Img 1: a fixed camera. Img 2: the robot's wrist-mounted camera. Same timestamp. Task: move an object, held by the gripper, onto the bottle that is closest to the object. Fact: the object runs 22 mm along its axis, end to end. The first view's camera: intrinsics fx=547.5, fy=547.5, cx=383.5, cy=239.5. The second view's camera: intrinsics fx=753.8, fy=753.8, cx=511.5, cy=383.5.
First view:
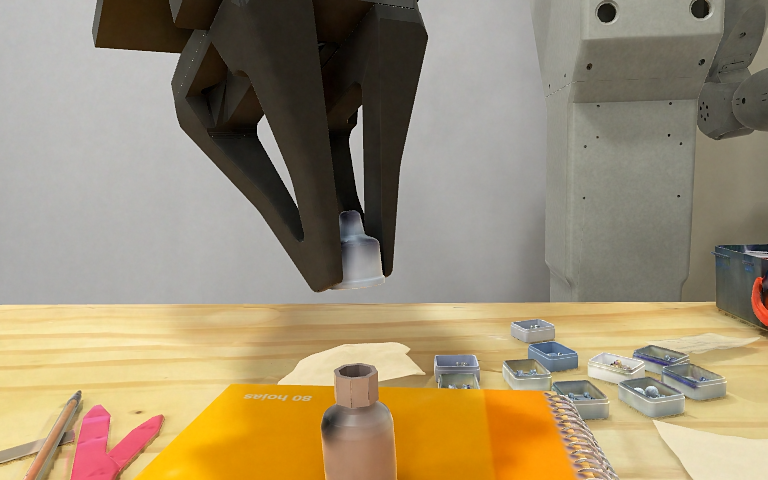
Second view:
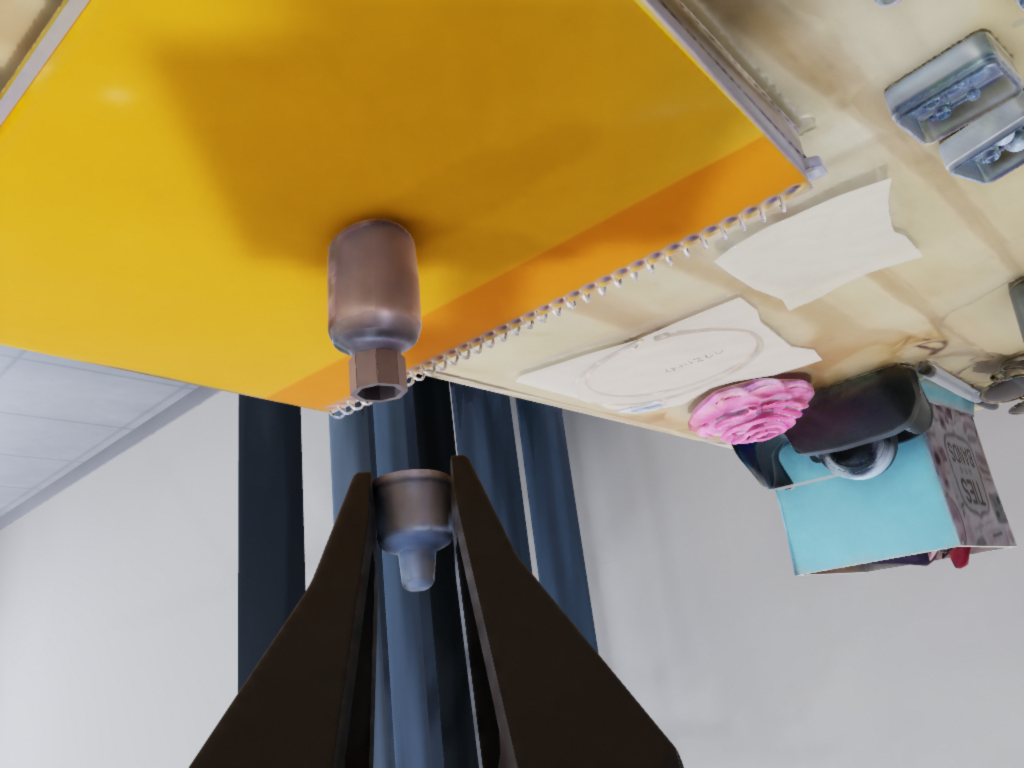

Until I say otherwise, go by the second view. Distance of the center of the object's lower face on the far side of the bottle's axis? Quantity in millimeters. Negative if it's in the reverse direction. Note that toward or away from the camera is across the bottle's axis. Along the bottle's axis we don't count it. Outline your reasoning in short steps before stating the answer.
The second view: leading end at (411, 483), bottle at (379, 393)
The first view: leading end at (356, 285), bottle at (355, 370)
Let g be the gap along the axis, d the offset away from the second view's camera, and s the offset to the right in the second view
s ≈ 5.5 mm
In the second view it looks 19.2 mm out along the axis: 0.94 g + 0.35 d - 0.01 s = 19.2
In the first view it looks 24.5 mm out along the axis: 0.93 g - 0.3 d + 0.18 s = 24.5
Solving: g = 23.1 mm, d = -6.9 mm
Answer: -6.9

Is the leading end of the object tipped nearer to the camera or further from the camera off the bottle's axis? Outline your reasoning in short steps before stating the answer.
If it were straight, the object would be seen about 77° from end-on
It's seen about 69° from end-on
Its tail end leans 77 - 69 = 8° nearer to the camera, so its leading end points further from the camera
Answer: Further

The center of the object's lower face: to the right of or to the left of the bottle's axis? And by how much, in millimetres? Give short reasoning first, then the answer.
Leading end at (411, 483), bottle at (379, 393)
Gap along the axis ≈ 23.0 mm
Pushed straight on, it lands at (403, 380)
Its miss has a component of 24.8 px to the right
Scale that way ≈ 4.54 px/mm
Offset = 24.8 / 4.54 = 5.5 mm
Answer: Right, 5.5 mm

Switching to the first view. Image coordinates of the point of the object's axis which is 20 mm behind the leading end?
(349, 218)

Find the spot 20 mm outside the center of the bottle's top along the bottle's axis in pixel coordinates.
(353, 302)

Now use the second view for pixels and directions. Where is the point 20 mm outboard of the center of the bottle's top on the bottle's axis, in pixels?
(384, 479)

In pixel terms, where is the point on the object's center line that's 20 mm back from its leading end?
(417, 578)

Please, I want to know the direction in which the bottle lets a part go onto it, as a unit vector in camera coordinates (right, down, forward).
[-0.12, -0.93, 0.34]

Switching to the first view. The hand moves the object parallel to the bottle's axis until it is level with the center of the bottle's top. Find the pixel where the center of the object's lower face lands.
(359, 360)

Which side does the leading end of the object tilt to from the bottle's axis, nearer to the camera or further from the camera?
Nearer
